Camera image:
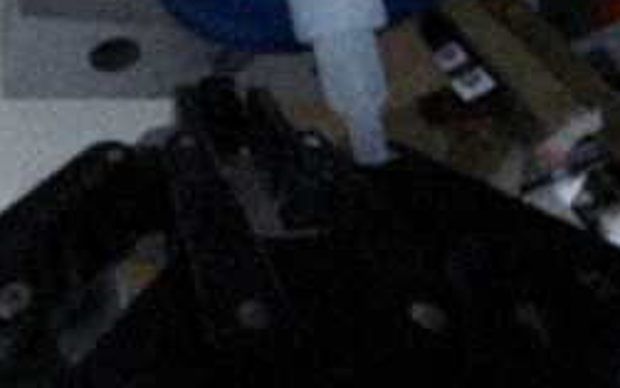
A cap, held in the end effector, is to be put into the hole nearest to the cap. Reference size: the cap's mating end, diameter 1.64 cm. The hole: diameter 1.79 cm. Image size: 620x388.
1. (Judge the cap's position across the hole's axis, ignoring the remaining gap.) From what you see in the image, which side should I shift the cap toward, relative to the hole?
The right
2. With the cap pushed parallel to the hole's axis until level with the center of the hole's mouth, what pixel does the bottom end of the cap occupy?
(206, 61)
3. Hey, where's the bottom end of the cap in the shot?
(215, 85)
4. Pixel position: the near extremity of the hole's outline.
(229, 47)
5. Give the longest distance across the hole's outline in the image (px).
47 px
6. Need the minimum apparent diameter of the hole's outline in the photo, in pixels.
26 px
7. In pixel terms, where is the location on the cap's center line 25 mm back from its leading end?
(222, 151)
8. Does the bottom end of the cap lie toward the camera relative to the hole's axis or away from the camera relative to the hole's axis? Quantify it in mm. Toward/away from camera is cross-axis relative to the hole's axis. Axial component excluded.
toward, 6.0 mm
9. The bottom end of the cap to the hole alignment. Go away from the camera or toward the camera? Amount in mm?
away, 6.0 mm
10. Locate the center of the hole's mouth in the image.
(233, 60)
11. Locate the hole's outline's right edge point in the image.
(256, 51)
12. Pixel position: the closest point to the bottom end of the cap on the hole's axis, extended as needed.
(244, 83)
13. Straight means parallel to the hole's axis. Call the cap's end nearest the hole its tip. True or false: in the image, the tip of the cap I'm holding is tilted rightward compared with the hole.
True
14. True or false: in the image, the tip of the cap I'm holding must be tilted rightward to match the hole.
False
